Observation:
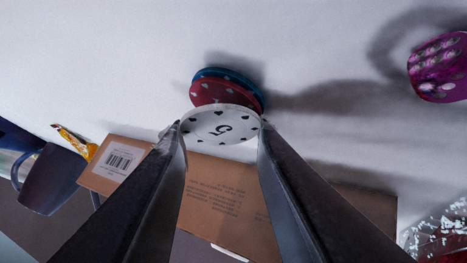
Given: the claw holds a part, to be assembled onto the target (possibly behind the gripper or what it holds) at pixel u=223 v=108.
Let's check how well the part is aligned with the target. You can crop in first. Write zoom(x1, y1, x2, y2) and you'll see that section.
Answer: zoom(160, 50, 310, 200)
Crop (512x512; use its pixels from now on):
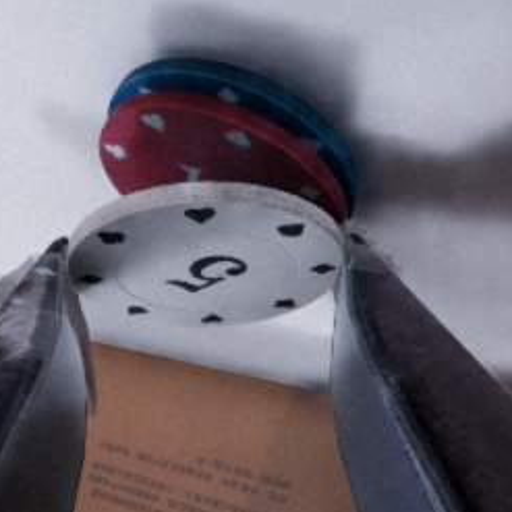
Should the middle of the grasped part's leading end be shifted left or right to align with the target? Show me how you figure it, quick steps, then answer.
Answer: Leading end at (207, 256), target at (217, 198)
Gap along the axis ≈ 9.8 mm
Pushed straight on, it lands at (232, 201)
Its miss has a component of 15.0 px right
Scale that way ≈ 6.74 px/mm
Offset = 15.0 / 6.74 = 2.2 mm
So: Left
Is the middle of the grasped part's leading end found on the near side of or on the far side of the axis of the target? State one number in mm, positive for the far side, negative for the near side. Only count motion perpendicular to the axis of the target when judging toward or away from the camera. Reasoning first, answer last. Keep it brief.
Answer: Leading end at (207, 256), target at (217, 198)
Gap along the axis ≈ 9.8 mm
Pushed straight on, it lands at (232, 201)
Its miss has a component of 3.9 px to the near side
Scale that way ≈ 3.35 px/mm
Offset = 3.9 / 3.35 = 1.2 mm
So: -1.2
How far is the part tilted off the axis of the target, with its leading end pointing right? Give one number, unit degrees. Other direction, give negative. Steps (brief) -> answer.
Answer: Leading end at (207, 256)
10 mm back along its center line: (209, 320)
If it were straight, that would be at (179, 315)
The difference has a component of 28.5 px right
At about 7.31 px/mm, that's 28.5 / 7.31 = 3.9 mm
Its tail end leans asin(3.9 / 10) = 23° that way, so its leading end points left
So: -23
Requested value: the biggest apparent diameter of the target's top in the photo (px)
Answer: 265
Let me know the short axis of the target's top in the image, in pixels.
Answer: 132
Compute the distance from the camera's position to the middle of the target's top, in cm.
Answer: 11.4 cm
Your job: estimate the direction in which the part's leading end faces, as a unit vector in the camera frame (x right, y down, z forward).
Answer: [-0.05, -0.90, 0.44]
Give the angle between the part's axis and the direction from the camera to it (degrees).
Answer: 62
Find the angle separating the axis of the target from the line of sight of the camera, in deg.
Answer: 60
